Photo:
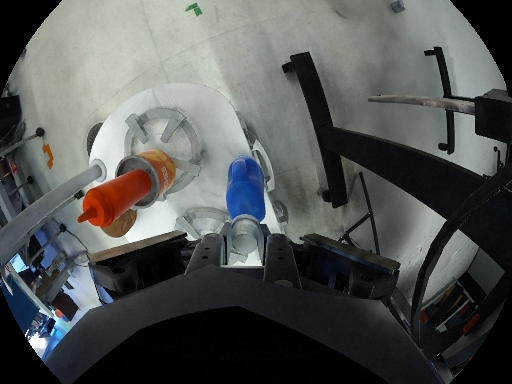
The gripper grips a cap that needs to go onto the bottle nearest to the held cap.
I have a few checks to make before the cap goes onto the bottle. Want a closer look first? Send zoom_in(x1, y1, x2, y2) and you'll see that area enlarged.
zoom_in(180, 180, 280, 280)
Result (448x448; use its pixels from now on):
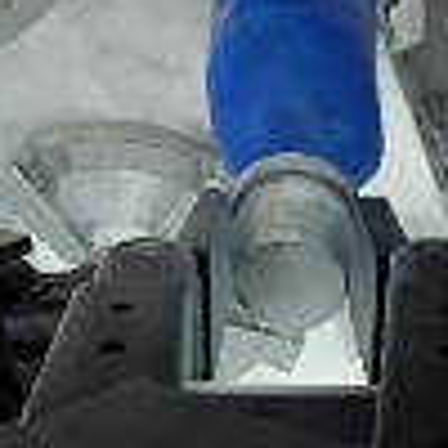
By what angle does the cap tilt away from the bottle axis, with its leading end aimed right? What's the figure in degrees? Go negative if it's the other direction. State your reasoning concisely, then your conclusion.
Leading end at [293, 212]
20 mm back along its center line: [291, 273]
If it were straight, that would be at [293, 279]
The difference has a component of 2.2 px left
At about 5.96 px/mm, that's 2.2 / 5.96 = 0.4 mm
Its rear end leans asin(0.4 / 20) = 1° that way, so its leading end points right
So: +1
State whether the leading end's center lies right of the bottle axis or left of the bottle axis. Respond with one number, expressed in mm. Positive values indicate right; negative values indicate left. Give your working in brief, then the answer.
Leading end at [293, 212], bottle at [293, 148]
Gap along the axis ≈ 23.4 mm
Pushed straight on, it lands at [293, 149]
Its miss has a component of 0.3 px left
Scale that way ≈ 4.71 px/mm
Offset = 0.3 / 4.71 = 0.1 mm
So: -0.1
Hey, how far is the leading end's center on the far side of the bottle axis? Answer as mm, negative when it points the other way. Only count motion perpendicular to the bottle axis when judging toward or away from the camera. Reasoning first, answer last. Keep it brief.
Leading end at [293, 212], bottle at [293, 148]
Gap along the axis ≈ 23.4 mm
Pushed straight on, it lands at [293, 149]
Its miss has a component of 1.0 px away from the camera
Scale that way ≈ 4.06 px/mm
Offset = 1.0 / 4.06 = 0.2 mm
So: +0.2
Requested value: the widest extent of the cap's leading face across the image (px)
135
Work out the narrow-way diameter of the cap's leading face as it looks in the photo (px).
114
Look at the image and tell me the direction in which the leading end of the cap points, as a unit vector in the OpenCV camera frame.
[-0.03, -0.35, 0.93]
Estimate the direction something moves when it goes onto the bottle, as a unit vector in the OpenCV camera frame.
[-0.05, -0.41, 0.91]
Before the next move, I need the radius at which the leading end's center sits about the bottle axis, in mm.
0.2
